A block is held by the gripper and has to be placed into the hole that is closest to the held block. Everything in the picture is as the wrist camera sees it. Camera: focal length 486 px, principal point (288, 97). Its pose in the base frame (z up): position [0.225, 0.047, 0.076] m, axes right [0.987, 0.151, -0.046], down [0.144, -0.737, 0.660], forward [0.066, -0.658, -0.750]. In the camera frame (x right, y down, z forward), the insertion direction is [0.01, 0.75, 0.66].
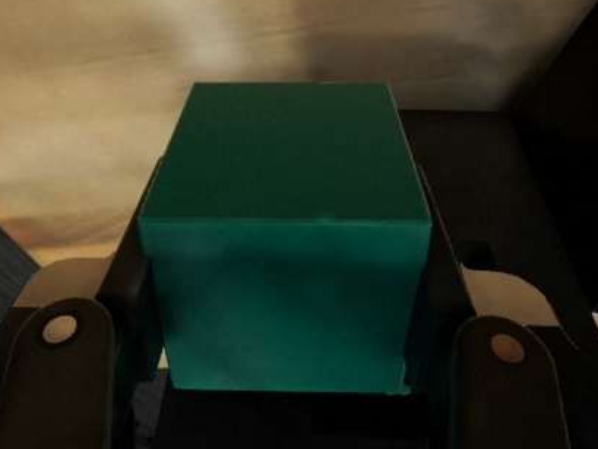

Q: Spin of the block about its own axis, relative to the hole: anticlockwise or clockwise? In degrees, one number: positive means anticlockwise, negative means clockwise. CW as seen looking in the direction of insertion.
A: 1

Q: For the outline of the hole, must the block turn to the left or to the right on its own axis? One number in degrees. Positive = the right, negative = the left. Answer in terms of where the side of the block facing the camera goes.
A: -1

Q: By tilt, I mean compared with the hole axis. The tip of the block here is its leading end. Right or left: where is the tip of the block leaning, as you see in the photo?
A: right

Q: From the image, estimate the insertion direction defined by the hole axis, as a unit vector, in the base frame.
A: [0.17, -0.99, 0.00]

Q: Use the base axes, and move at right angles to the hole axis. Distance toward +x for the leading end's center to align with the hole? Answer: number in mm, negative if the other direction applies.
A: 28.1

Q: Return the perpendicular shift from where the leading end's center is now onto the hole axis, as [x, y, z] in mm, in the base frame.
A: [28.1, 4.7, 2.3]

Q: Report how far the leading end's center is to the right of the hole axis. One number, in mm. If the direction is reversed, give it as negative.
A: -28.4

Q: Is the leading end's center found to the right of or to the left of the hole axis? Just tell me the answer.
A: Left

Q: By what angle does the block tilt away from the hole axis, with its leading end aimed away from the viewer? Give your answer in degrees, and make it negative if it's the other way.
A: -11

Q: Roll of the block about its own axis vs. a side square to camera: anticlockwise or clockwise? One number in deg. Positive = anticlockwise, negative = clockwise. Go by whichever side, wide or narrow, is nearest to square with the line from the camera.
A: -2
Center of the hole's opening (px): (414, 323)
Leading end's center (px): (292, 298)
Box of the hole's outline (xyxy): [311, 235, 552, 445]
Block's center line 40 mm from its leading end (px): (290, 160)
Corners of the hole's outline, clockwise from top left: (313, 235), (490, 240), (552, 445), (311, 433)
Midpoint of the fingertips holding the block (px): (288, 188)
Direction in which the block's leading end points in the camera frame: [0.02, 0.87, 0.49]
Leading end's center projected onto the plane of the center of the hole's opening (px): (292, 309)
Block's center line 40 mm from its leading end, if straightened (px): (290, 192)
